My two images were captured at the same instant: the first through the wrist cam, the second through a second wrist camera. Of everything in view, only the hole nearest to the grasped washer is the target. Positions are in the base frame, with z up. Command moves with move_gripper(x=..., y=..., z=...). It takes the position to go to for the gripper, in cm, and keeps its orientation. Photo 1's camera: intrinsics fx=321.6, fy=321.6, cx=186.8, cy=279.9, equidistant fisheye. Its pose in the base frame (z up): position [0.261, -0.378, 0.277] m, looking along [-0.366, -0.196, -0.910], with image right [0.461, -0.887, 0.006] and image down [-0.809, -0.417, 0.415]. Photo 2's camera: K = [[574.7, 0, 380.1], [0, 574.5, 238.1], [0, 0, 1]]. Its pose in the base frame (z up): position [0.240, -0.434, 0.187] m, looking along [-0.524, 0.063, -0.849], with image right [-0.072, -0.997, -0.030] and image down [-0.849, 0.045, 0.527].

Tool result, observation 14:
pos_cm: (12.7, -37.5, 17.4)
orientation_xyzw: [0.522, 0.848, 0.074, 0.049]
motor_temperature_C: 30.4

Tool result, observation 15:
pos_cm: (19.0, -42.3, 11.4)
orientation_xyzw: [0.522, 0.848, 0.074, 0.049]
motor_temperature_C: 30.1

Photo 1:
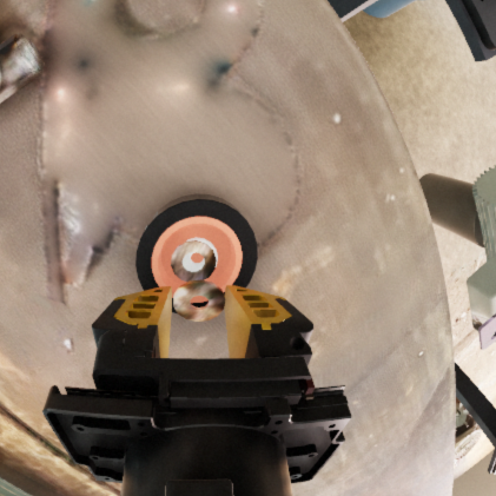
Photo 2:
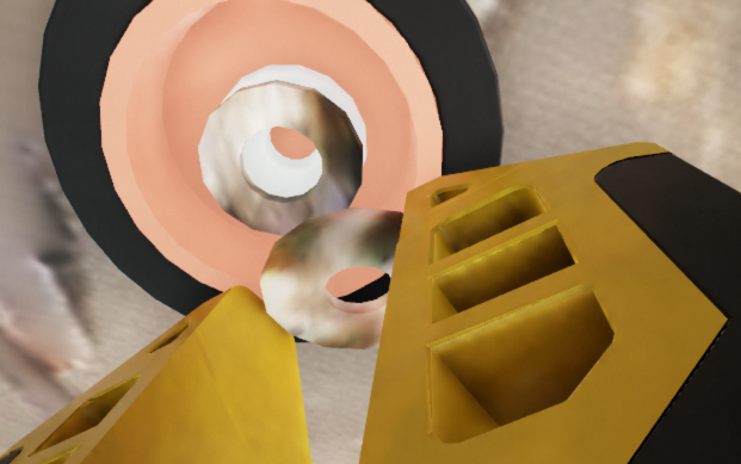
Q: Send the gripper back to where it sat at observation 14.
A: move_gripper(x=12.7, y=-37.5, z=17.4)

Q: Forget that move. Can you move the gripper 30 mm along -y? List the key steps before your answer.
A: Now at (19.0, -42.3, 11.4)
Move by (0.0, -3.0, 0.0)
x: 19.0 + 0.0 = 19.0
y: -42.3 - 3.0 = -45.3
z: 11.4 + 0.0 = 11.4
So: move_gripper(x=19.0, y=-45.3, z=11.4)
